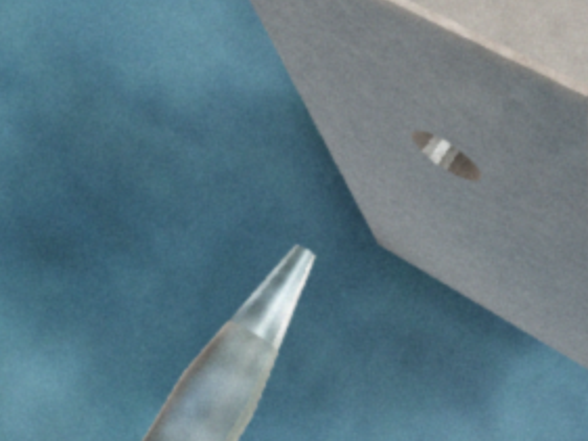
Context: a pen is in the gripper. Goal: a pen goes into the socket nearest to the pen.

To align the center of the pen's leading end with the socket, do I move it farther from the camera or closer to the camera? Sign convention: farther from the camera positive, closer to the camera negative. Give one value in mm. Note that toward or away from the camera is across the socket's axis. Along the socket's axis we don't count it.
3.0
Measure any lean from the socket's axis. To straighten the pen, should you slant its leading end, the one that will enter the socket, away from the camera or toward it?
toward
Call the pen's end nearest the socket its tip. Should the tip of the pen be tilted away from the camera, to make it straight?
No
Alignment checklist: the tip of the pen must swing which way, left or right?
right
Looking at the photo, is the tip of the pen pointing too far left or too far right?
It's pointing too far left.
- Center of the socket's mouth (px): [445, 156]
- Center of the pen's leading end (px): [305, 251]
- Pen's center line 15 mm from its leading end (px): [242, 354]
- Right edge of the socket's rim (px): [480, 179]
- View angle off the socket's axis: 74°
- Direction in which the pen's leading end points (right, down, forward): [0.51, -0.84, 0.19]
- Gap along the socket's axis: 21.1 mm
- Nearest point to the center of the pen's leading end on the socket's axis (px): [353, 288]
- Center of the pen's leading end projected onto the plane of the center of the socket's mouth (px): [400, 116]
